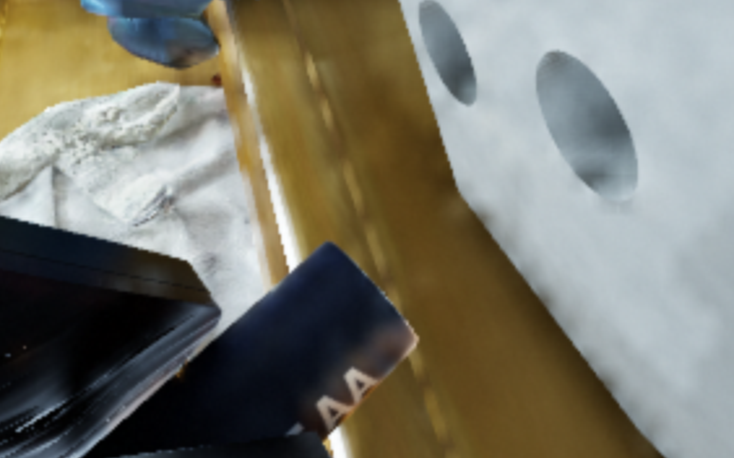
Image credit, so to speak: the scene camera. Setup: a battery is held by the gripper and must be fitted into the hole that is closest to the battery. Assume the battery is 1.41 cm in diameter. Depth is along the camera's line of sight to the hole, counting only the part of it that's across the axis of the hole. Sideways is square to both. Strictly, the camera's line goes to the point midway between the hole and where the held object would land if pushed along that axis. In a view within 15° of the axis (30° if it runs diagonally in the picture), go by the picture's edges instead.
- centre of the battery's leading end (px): (375, 288)
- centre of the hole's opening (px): (582, 126)
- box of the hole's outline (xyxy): [535, 50, 638, 201]
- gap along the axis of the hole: 29.0 mm
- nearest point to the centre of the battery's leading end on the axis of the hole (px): (358, 248)
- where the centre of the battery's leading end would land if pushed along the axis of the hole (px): (594, 161)
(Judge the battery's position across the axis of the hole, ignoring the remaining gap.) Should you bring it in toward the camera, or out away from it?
In toward the camera
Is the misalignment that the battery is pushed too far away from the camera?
Yes
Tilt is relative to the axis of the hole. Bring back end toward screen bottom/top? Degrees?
Toward screen top, 14.9°
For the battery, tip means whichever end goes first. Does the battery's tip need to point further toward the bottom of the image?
Yes
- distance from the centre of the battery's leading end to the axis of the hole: 4.7 mm
